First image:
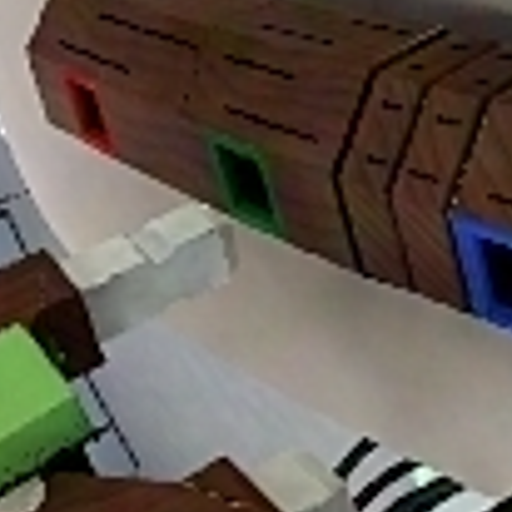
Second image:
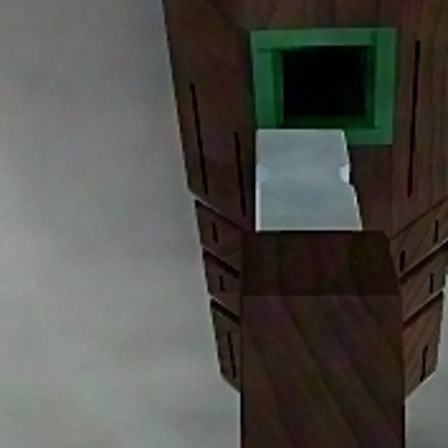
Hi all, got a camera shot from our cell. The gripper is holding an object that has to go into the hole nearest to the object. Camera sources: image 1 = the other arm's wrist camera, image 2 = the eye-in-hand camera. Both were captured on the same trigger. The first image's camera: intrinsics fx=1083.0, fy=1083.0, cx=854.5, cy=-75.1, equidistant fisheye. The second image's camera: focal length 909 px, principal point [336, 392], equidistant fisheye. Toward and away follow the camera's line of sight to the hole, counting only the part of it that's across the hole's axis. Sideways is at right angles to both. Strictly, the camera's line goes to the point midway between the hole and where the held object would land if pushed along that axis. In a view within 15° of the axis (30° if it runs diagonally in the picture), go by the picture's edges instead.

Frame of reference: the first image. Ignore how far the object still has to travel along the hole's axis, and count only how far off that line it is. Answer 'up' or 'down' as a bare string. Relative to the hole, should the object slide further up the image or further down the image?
up

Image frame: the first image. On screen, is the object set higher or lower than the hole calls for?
lower

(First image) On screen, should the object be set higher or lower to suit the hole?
higher

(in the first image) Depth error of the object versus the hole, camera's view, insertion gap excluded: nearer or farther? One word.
nearer

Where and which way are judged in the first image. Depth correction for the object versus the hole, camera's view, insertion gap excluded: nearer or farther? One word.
farther

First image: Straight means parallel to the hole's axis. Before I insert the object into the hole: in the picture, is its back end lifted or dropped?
Lifted

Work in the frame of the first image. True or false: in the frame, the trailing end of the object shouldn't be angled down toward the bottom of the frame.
False

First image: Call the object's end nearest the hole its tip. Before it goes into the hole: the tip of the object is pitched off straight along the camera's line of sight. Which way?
Toward the lens

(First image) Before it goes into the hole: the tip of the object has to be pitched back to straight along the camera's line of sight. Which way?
Away from the lens

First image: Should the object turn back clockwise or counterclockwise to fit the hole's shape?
counterclockwise

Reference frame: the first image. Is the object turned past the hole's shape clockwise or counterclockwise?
clockwise

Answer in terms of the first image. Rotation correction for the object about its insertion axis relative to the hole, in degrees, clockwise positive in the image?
-4
